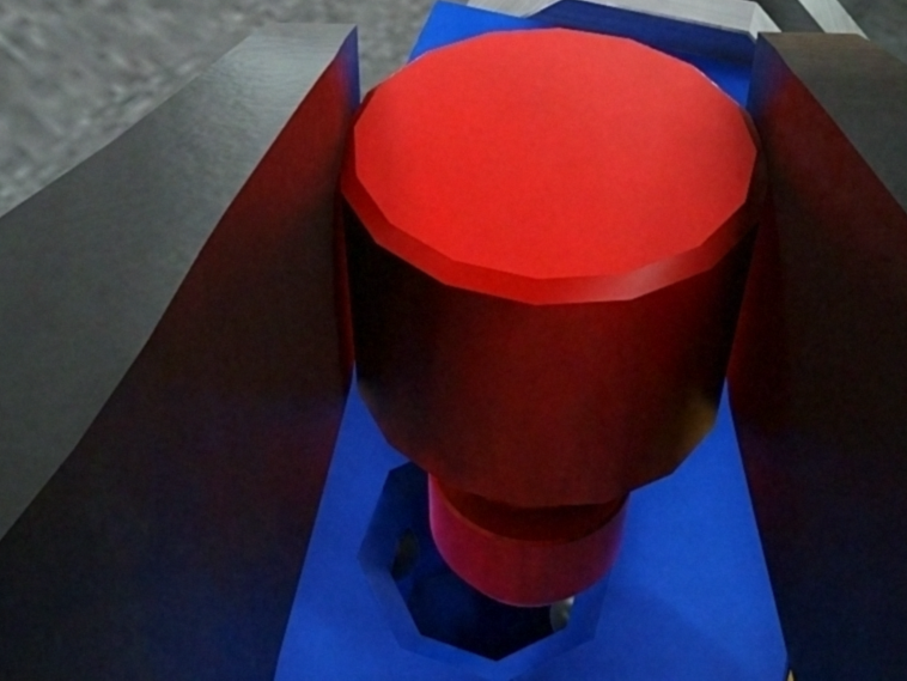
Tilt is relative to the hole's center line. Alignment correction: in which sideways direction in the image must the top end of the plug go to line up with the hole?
Right
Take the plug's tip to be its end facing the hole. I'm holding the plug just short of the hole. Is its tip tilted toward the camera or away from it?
Toward the camera.
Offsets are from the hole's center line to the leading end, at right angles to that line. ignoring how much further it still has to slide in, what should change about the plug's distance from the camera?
make it farther
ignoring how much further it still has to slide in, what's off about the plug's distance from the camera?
it's too close
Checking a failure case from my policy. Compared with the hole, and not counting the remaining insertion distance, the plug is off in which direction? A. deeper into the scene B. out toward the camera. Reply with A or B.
B
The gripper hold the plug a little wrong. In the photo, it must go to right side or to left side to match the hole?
Left side
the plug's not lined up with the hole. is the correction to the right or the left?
to the left
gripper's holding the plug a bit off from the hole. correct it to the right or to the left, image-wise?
to the left
